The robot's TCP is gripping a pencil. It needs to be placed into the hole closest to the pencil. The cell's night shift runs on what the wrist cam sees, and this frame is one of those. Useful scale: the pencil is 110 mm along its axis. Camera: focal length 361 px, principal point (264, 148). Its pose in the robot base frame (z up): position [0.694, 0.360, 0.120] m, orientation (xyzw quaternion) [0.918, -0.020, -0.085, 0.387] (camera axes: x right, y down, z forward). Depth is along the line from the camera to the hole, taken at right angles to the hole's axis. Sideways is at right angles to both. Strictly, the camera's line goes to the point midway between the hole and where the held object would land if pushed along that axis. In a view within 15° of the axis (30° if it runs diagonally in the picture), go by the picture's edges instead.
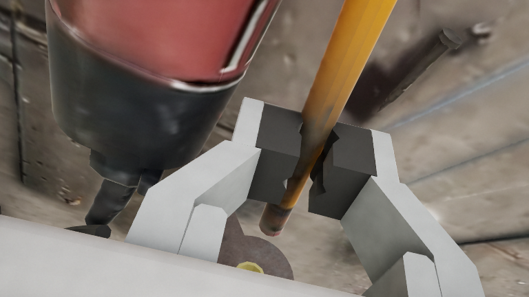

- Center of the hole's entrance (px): (248, 277)
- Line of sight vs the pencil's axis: 32°
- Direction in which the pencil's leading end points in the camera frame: [-0.21, 0.65, 0.73]
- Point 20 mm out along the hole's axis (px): (258, 255)
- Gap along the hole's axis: 32 mm
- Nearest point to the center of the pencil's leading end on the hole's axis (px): (265, 238)
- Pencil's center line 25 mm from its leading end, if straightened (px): (287, 184)
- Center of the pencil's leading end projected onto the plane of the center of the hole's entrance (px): (253, 268)
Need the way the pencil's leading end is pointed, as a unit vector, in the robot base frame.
[-0.31, -0.95, 0.00]
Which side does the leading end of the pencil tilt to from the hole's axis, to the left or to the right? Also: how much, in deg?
1° left
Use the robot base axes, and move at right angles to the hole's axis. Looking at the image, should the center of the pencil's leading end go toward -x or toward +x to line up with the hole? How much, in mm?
1 mm -x
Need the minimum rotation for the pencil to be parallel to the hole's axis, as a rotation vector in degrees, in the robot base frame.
[0, 0, 1]
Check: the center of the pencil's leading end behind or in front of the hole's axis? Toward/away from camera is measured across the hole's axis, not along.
Behind
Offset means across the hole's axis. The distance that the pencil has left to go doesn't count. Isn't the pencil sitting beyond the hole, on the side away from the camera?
Yes
